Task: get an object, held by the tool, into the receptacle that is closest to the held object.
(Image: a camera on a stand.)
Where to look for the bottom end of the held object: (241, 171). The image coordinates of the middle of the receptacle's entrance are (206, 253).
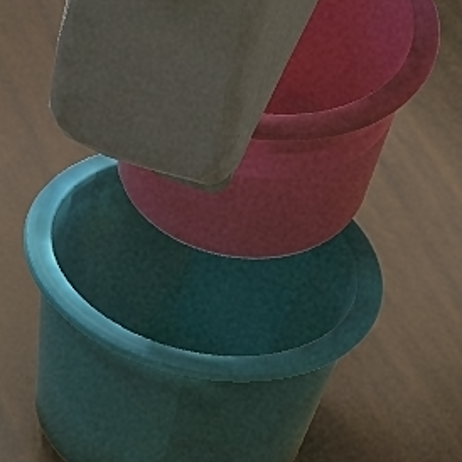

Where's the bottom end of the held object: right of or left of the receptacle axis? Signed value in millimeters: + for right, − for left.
3.3
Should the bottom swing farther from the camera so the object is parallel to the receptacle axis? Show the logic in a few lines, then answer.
Bottom at (241, 171)
10 mm back along its center line: (247, 137)
If it were straight, that would be at (250, 133)
The difference has a component of 3.8 px closer to the camera
At about 2.86 px/mm, that's 3.8 / 2.86 = 1.3 mm
Its upper end leans asin(1.3 / 10) = 7° that way, so its bottom points farther from the camera
Answer: no
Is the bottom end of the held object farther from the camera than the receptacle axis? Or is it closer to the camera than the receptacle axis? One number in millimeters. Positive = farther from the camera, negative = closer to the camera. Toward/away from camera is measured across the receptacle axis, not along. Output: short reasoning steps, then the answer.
Bottom at (241, 171), receptacle at (206, 253)
Gap along the axis ≈ 6.9 mm
Pushed straight in, it lands at (235, 197)
Its miss has a component of 60.8 px farther from the camera
Scale that way ≈ 2.92 px/mm
Offset = 60.8 / 2.92 = 20.8 mm
Answer: 20.8
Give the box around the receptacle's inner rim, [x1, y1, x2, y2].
[52, 155, 358, 354]
